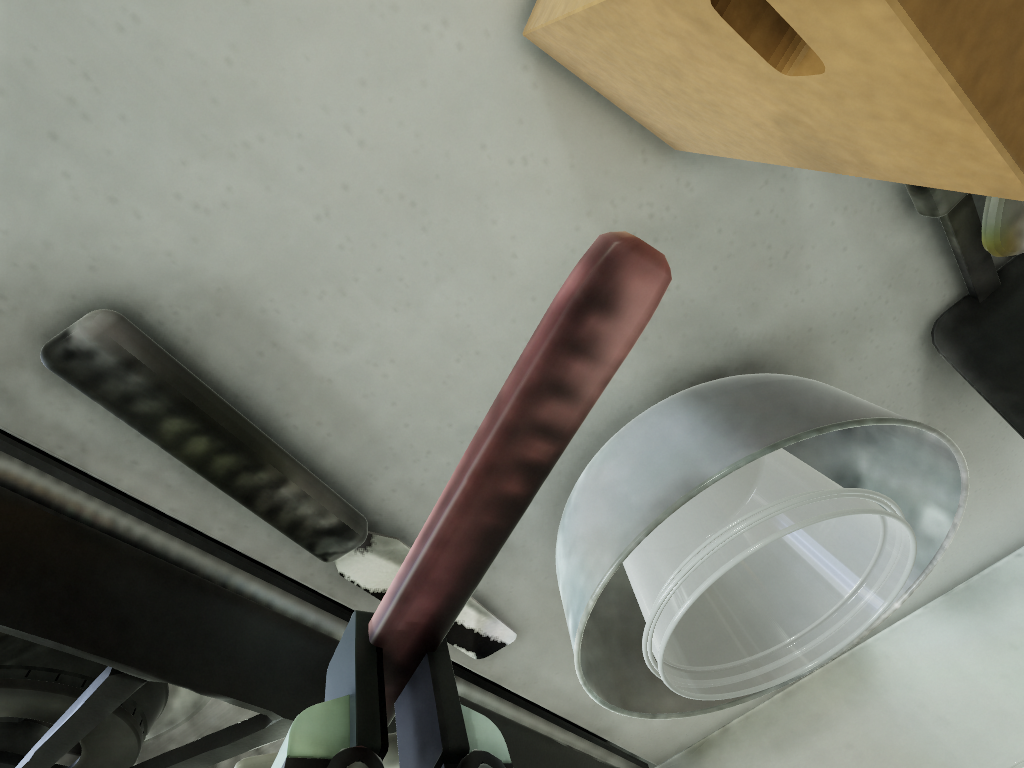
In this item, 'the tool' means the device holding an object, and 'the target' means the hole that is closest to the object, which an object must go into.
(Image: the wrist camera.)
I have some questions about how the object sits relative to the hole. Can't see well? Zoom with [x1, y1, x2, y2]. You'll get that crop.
[340, 0, 970, 630]
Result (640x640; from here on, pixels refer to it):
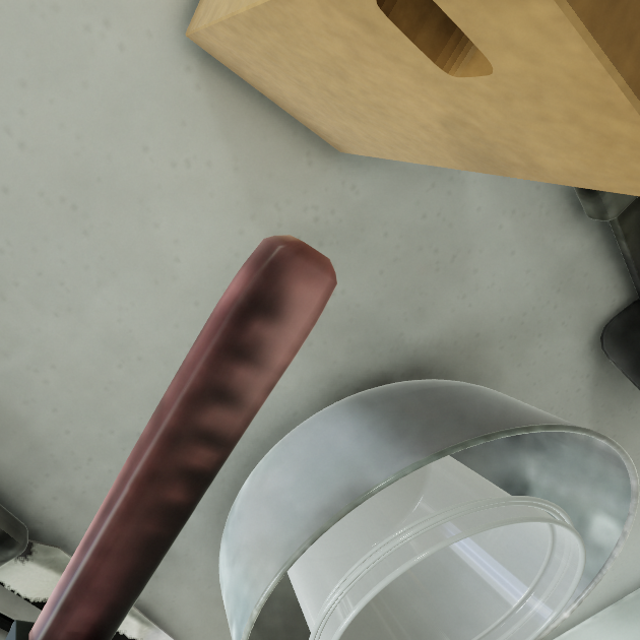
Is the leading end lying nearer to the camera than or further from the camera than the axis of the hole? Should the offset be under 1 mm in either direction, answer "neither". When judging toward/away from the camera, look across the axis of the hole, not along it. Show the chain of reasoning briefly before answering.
Leading end at (308, 245), hole at (435, 36)
Gap along the axis ≈ 34.2 mm
Pushed straight in, it lands at (425, 53)
Its miss has a component of 19.7 px further from the camera
Scale that way ≈ 3.16 px/mm
Offset = 19.7 / 3.16 = 6.2 mm
Answer: further
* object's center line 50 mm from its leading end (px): (183, 452)
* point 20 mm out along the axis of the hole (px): (356, 165)
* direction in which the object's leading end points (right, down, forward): [0.47, -0.82, -0.33]
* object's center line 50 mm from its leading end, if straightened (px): (183, 451)
